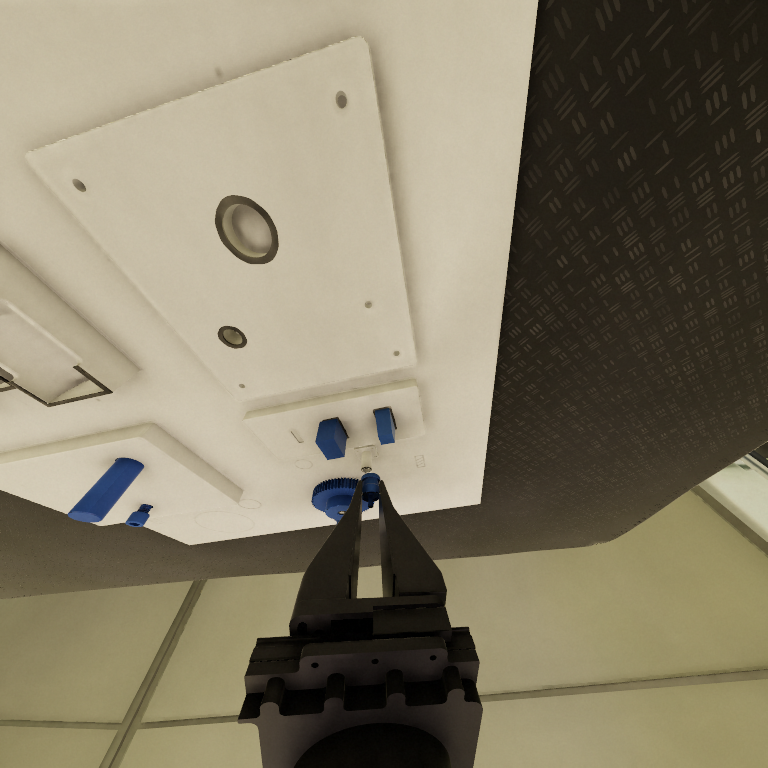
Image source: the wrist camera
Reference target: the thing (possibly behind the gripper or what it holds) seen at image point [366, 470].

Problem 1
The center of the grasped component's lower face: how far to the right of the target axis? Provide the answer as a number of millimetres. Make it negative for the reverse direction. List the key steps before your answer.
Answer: Leading end at (370,478), target at (366,470)
Gap along the axis ≈ 8.2 mm
Pushed straight on, it lands at (370,468)
Its miss has a component of 4.2 px right
Scale that way ≈ 1.28 px/mm
Offset = 4.2 / 1.28 = 3.3 mm
=> 3.3

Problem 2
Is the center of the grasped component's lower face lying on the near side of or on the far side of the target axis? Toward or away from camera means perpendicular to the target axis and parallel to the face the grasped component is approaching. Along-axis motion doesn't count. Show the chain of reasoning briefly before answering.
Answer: Leading end at (370,478), target at (366,470)
Gap along the axis ≈ 8.2 mm
Pushed straight on, it lands at (370,468)
Its miss has a component of 1.6 px to the near side
Scale that way ≈ 0.68 px/mm
Offset = 1.6 / 0.68 = 2.4 mm
=> near side

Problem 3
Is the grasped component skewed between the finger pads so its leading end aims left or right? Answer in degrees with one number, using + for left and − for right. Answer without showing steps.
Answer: 0

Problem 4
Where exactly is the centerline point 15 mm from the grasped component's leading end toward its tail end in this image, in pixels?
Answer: (370,497)

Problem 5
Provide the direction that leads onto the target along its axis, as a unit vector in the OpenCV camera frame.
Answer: [-0.05, -0.64, 0.76]

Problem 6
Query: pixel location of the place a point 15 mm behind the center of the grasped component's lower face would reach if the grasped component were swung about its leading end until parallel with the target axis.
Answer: (370,498)
